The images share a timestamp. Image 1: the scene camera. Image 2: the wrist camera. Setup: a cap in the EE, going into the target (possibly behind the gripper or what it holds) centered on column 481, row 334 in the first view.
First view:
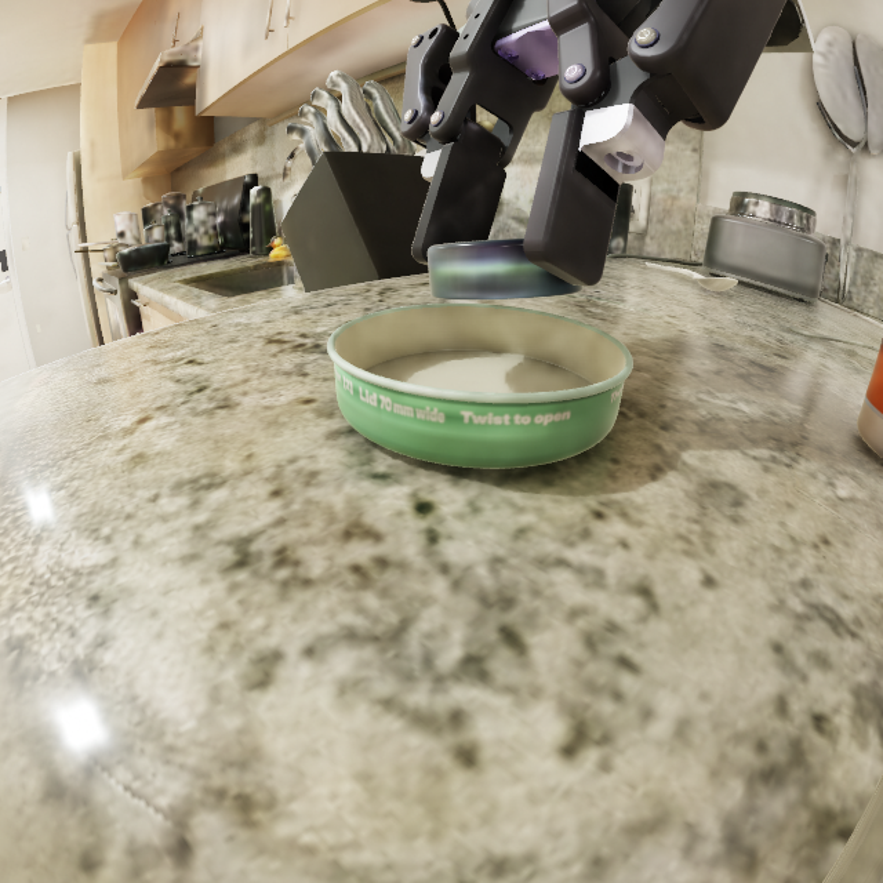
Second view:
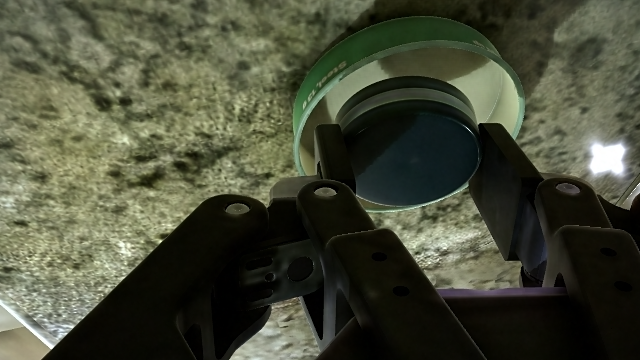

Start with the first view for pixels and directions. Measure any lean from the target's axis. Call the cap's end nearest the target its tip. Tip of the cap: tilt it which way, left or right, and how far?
7° to the left
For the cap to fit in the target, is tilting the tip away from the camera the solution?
Yes
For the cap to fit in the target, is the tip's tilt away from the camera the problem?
No
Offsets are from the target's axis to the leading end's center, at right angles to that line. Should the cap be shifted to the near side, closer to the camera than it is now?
Yes
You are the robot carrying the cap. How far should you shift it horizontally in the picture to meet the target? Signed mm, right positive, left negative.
-5.9 mm
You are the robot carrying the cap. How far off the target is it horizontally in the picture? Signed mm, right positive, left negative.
+5.9 mm
